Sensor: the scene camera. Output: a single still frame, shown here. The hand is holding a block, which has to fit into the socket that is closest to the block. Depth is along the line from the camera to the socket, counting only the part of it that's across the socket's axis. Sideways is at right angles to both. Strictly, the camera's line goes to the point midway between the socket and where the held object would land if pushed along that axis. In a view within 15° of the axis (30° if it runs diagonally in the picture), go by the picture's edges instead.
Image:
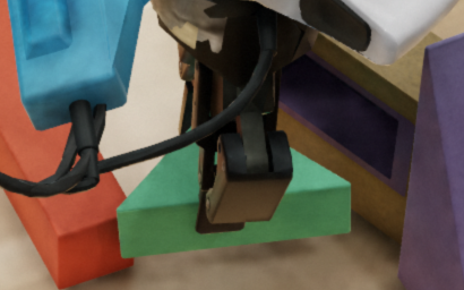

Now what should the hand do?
Tilt the block's back end 9° up in the image and 4° toward the camera, pivoting on its leading end. Move the block 8.5 mm up in the image and 4.0 mm toward the camera. Then slide it straight in.
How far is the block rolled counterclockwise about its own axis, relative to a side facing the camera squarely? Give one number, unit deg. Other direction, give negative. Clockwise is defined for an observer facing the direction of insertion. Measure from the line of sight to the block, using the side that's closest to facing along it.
23
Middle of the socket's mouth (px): [328, 103]
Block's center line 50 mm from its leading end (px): [214, 243]
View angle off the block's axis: 63°
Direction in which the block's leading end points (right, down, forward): [0.62, -0.67, 0.41]
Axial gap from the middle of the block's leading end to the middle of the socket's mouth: 35.9 mm
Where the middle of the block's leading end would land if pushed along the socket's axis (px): [337, 121]
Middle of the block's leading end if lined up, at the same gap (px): [274, 147]
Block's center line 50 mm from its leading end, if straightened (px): [204, 228]
